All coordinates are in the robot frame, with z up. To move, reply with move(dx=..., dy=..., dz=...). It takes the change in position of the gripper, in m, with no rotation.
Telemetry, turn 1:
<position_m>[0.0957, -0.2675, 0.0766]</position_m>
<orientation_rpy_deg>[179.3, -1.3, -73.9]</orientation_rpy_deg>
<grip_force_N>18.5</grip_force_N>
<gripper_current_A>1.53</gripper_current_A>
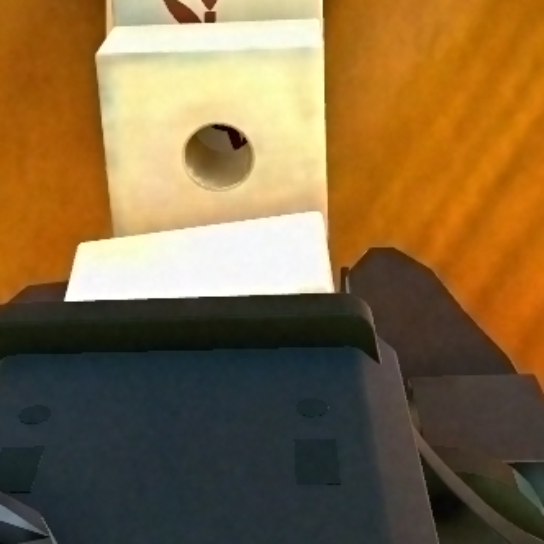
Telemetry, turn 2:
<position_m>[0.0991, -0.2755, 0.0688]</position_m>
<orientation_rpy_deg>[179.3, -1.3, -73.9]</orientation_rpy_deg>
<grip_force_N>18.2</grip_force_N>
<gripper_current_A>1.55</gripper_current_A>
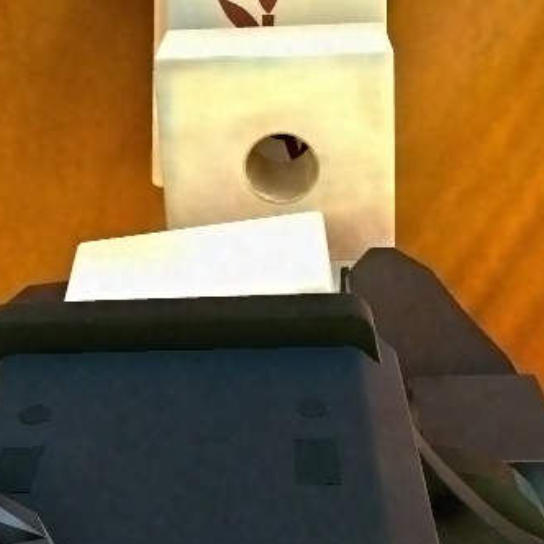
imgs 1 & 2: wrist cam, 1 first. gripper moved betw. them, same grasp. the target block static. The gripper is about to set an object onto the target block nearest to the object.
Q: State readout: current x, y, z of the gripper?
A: [0.0991, -0.2755, 0.0688]

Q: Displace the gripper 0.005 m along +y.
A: move(dx=0.0000, dy=0.0050, dz=0.0000)
